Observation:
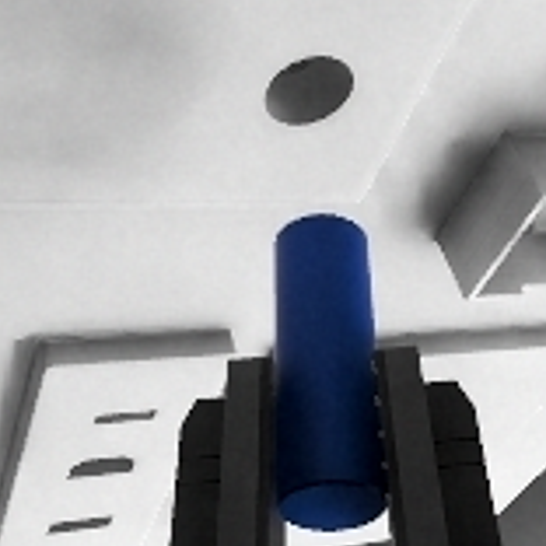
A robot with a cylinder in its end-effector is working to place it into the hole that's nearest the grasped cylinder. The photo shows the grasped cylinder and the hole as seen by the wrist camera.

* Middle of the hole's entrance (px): (309, 92)
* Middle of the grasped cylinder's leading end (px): (320, 242)
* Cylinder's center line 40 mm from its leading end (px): (329, 451)
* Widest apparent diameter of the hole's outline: 93 px
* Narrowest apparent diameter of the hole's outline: 62 px
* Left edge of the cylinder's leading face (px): (276, 251)
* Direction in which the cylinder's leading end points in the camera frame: [-0.02, -0.78, 0.63]
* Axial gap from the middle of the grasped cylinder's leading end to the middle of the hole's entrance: 28 mm
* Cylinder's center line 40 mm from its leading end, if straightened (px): (400, 448)
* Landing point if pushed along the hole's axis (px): (275, 125)

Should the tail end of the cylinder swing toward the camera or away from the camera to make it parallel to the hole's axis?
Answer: Away

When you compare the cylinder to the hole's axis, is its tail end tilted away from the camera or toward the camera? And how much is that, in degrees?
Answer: Toward, 8°

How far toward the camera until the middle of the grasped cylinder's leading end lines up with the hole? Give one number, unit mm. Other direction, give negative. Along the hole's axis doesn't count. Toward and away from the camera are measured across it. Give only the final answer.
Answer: 5

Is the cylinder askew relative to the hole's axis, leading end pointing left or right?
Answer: Right

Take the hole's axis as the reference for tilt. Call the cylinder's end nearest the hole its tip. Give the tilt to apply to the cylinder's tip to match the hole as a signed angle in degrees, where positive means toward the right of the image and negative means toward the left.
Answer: -14°
